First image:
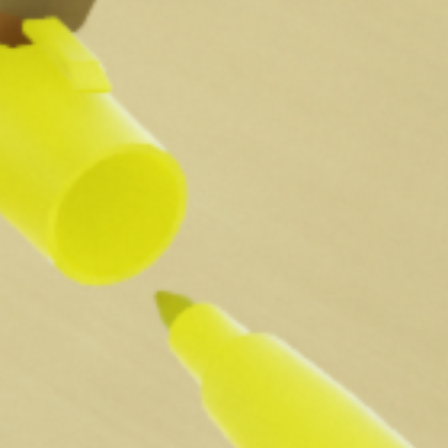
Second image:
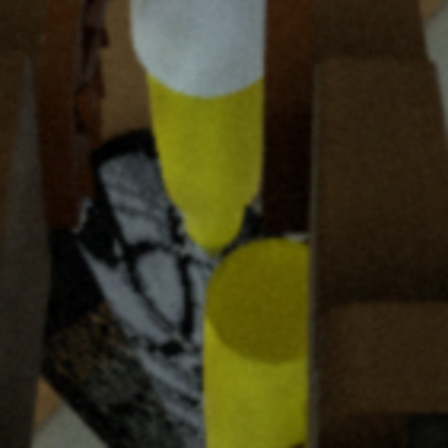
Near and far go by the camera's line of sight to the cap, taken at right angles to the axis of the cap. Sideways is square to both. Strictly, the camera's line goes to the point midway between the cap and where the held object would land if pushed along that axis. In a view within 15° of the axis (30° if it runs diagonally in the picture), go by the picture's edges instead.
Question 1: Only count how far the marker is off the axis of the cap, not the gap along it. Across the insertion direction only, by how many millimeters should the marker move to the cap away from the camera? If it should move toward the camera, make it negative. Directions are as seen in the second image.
-2.9 mm
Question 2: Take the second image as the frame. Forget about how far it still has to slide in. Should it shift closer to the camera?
Yes
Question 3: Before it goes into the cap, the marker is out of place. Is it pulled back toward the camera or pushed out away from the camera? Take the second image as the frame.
Pushed out
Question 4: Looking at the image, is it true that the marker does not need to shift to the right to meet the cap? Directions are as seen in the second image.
No
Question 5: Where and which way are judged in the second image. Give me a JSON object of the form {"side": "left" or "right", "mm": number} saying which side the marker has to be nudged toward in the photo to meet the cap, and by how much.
{"side": "right", "mm": 5.8}
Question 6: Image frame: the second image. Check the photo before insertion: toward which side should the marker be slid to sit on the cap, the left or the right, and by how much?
The right, 5.8 mm
